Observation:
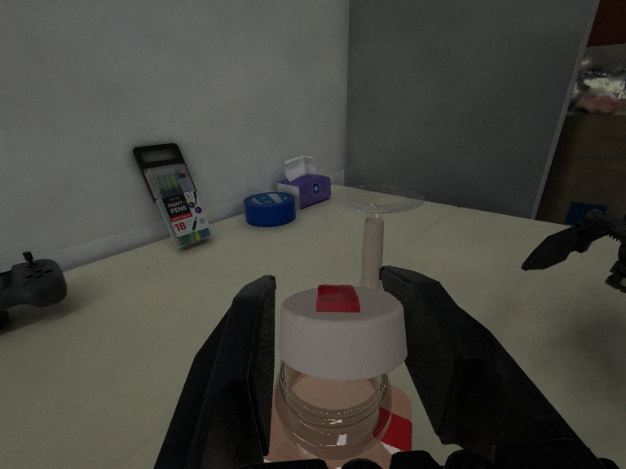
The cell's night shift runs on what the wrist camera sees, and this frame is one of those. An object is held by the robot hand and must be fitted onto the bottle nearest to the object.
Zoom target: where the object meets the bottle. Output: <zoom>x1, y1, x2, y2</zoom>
<zoom>250, 219, 500, 469</zoom>
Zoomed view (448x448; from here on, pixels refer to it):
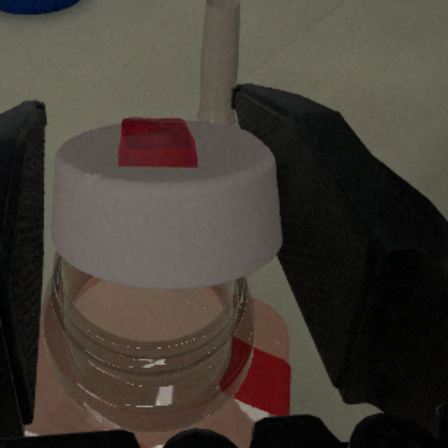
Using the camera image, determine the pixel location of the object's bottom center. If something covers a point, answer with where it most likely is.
(165, 225)
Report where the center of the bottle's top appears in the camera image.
(147, 257)
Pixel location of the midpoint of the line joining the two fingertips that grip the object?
(151, 99)
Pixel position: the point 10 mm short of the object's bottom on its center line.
(163, 170)
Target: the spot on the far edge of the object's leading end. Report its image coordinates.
(164, 183)
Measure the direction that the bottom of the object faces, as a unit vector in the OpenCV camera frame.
[0.04, 1.00, 0.07]
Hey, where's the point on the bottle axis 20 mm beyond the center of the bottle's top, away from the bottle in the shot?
(146, 171)
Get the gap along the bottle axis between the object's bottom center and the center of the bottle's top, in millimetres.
8
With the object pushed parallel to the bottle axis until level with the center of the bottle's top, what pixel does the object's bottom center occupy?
(165, 260)
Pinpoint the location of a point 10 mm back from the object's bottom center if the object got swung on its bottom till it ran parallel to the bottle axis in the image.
(165, 181)
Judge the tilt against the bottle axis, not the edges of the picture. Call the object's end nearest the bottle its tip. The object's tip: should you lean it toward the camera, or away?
away
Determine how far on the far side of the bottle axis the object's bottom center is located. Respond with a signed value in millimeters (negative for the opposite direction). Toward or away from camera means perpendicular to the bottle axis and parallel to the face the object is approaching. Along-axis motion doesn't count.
-1
